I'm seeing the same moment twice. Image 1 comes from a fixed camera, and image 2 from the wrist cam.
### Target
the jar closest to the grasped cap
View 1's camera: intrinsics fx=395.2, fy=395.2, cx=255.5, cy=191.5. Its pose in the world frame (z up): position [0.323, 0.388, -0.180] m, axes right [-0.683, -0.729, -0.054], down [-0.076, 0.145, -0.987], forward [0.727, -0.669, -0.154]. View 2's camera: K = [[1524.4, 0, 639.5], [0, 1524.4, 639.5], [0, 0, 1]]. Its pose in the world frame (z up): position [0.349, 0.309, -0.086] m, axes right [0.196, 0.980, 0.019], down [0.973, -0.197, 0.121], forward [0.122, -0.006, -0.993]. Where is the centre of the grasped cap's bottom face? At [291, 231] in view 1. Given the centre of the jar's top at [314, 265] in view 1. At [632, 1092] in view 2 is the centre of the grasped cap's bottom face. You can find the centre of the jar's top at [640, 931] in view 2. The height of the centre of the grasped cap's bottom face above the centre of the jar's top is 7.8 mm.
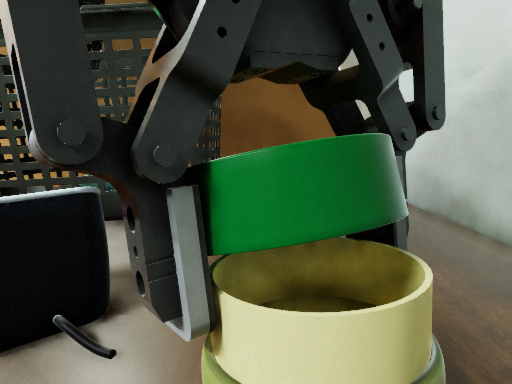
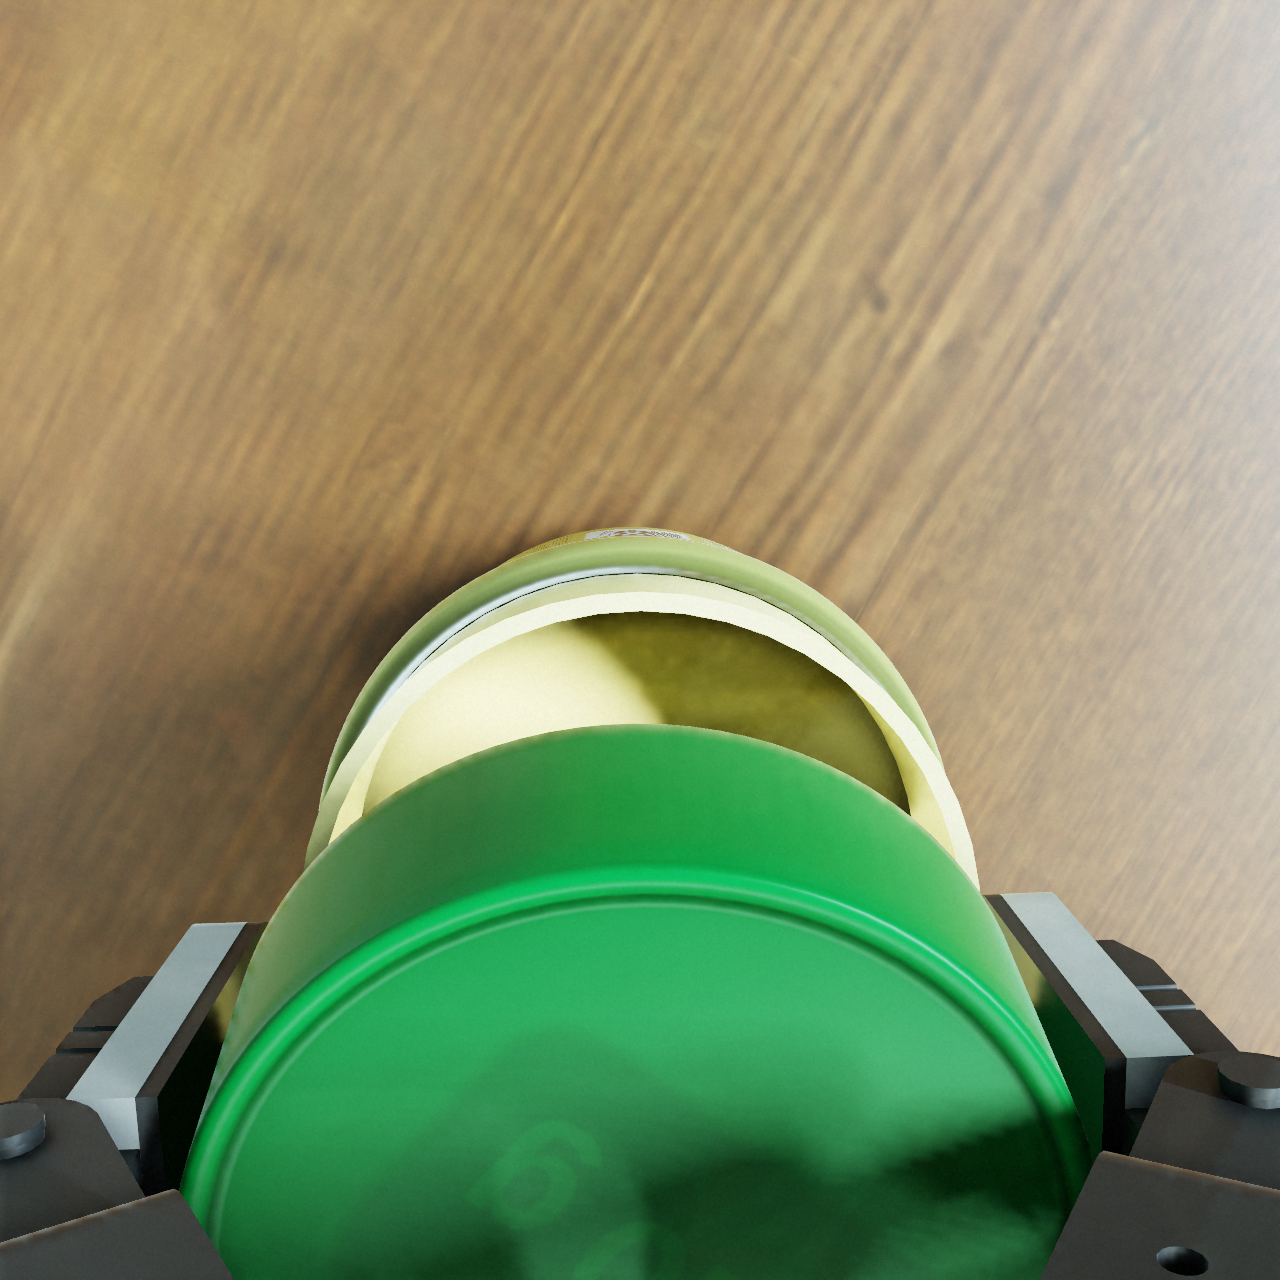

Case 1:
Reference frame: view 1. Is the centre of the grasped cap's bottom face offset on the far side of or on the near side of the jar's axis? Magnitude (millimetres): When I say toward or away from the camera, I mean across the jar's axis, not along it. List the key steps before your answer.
View 1: leading end at [291, 231], jar at [314, 265]
View 2: leading end at [632, 1092], jar at [640, 931]
Let g be the gap along the axis, d the offset away from view 1's camera, and s the offset to the right in view 1
s ≈ -6.5 mm
In view 1 it looks 10.5 mm out along the axis: 0.94 g + 0.34 d + 0.01 s = 10.5
In view 2 it looks -1.5 mm across the axis (right is positive): -0.66 d - 0.75 s = -1.5
Solving: g = 7.7 mm, d = 9.7 mm
Answer: Far side, 9.7 mm

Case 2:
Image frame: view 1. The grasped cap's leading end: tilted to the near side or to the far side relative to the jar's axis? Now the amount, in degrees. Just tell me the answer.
Near side, 9 degrees

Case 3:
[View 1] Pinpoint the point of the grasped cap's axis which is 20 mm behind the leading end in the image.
[279, 167]

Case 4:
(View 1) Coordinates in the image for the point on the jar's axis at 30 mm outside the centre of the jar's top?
[311, 160]

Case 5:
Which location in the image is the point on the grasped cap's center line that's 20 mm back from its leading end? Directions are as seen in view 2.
[640, 1258]

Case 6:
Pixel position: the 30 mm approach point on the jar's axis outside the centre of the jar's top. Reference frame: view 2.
[648, 1064]

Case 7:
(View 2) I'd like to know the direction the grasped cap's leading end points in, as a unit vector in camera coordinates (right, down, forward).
[-0.03, -0.33, 0.94]

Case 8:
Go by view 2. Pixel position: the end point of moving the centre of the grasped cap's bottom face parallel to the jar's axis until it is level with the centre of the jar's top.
[631, 1057]

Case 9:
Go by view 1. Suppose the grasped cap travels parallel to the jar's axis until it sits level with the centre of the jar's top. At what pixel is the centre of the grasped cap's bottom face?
[292, 255]
